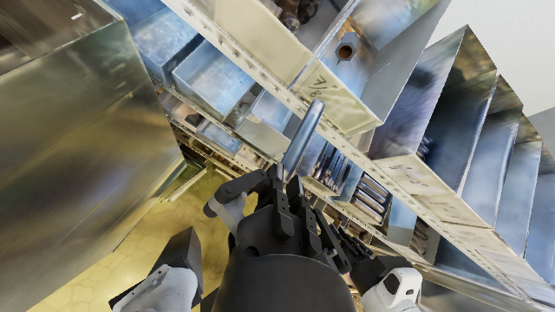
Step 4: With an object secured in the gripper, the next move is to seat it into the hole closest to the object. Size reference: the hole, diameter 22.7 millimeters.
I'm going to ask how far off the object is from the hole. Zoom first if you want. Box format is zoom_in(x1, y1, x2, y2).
zoom_in(270, 0, 430, 160)
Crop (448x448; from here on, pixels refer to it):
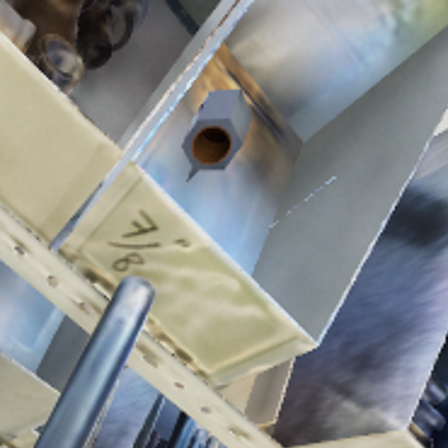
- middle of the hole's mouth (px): (211, 146)
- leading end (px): (138, 289)
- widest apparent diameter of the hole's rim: 39 px
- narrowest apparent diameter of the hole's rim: 34 px
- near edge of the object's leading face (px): (142, 277)
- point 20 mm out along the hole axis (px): (203, 165)
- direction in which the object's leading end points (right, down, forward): [0.45, -0.86, 0.23]
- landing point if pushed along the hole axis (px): (202, 131)
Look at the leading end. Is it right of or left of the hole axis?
left
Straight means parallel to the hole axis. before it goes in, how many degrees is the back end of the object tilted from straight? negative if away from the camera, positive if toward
-8°
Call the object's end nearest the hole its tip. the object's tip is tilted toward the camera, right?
yes
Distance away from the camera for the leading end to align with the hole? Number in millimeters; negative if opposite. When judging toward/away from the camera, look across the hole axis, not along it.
7.0
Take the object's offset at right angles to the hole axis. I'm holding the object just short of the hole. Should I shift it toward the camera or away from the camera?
I should shift it away from the camera.
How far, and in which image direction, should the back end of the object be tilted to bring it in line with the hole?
4° to the right
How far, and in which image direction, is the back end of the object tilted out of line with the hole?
4° to the left
